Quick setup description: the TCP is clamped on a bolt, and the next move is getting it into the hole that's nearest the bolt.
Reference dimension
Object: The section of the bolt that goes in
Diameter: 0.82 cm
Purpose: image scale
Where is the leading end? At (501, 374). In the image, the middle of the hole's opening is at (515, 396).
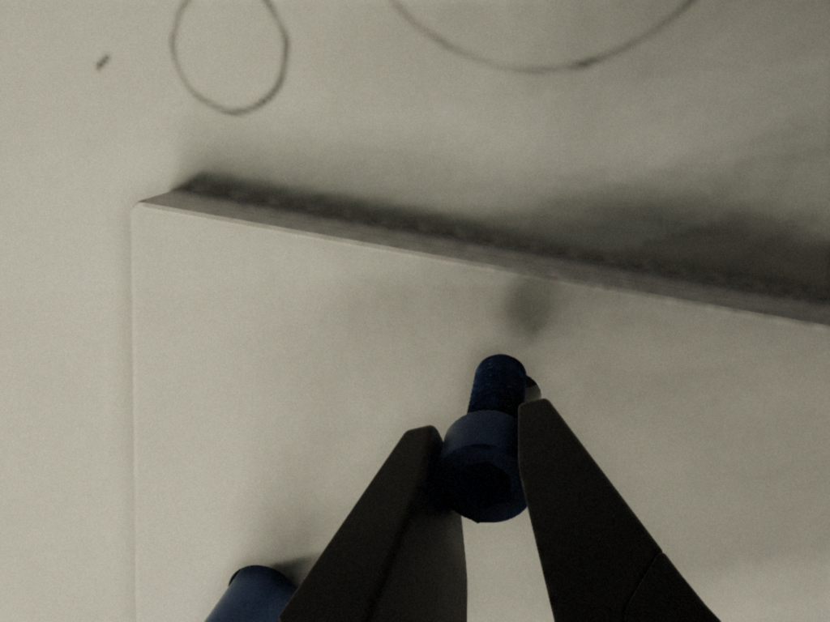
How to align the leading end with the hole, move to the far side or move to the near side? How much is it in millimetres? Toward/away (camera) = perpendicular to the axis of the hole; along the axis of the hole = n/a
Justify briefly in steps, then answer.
Leading end at (501, 374), hole at (515, 396)
Gap along the axis ≈ 7.9 mm
Pushed straight in, it lands at (506, 356)
Its miss has a component of 36.2 px to the near side
Scale that way ≈ 5.28 px/mm
Offset = 36.2 / 5.28 = 6.9 mm
Answer: 6.9 mm to the far side
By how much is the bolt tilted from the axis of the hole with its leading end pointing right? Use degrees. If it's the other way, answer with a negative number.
-4
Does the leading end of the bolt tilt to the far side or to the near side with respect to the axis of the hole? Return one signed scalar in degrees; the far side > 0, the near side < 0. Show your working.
If it were straight, the bolt would be seen about 24° from end-on
It's seen about 30° from end-on
Its tail end leans 30 - 24 = 6° to the far side, so its leading end points to the near side
Answer: -6
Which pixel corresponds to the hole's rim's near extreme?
(521, 373)
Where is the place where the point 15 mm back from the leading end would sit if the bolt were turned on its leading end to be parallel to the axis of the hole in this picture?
(488, 415)
